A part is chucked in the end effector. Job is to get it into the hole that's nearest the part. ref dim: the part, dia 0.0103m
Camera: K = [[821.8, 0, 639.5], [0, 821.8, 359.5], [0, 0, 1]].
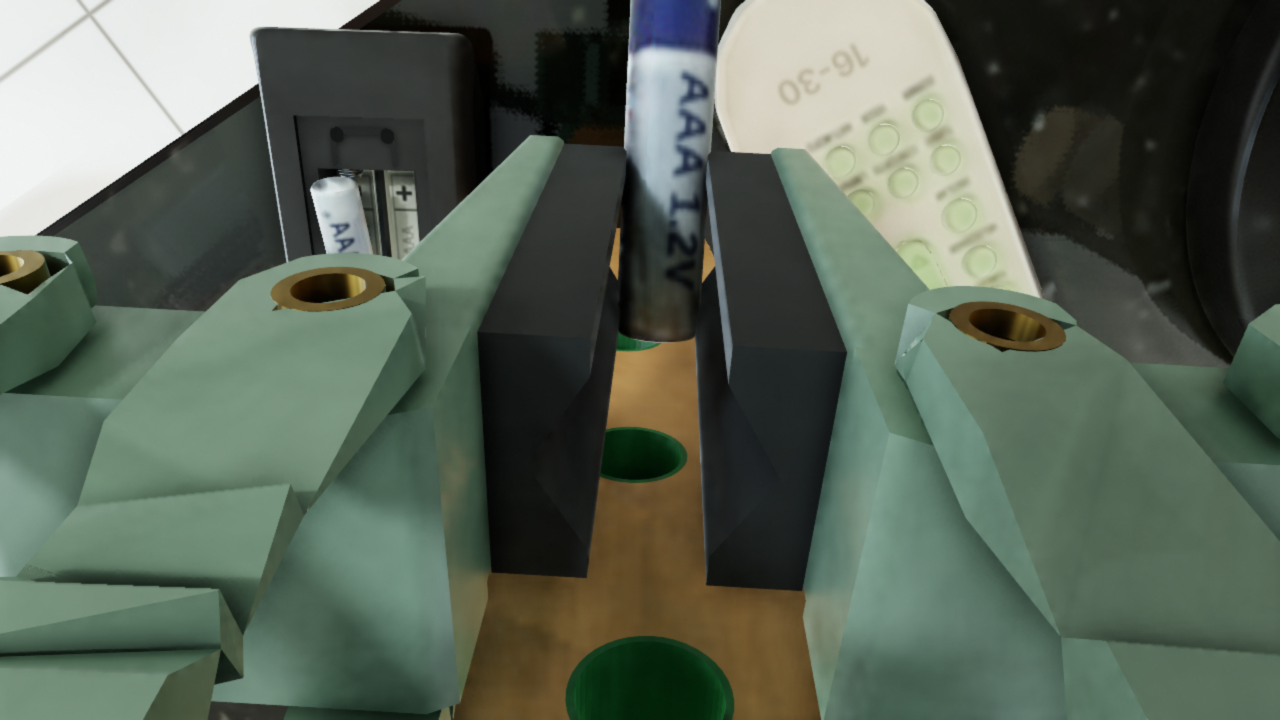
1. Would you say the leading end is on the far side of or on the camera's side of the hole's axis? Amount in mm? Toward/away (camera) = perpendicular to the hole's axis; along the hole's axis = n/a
0.5 mm to the far side
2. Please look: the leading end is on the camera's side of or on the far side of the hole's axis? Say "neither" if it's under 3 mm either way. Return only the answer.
neither
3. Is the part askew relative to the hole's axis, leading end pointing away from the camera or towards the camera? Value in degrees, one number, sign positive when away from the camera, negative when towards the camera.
-11
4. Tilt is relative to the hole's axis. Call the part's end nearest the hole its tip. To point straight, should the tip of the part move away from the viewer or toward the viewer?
away
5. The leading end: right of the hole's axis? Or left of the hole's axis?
right
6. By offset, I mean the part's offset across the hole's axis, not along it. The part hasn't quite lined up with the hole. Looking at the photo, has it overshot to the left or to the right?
It has overshot to the right.
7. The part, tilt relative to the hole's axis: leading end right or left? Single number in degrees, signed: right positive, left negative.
0
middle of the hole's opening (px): [632, 453]
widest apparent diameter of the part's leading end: 83 px
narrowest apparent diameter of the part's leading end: 16 px
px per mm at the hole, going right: 7.6
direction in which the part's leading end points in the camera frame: [-0.05, 0.97, 0.22]
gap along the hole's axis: 16.6 mm
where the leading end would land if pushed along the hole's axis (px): [650, 452]
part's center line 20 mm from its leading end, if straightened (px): [665, 175]
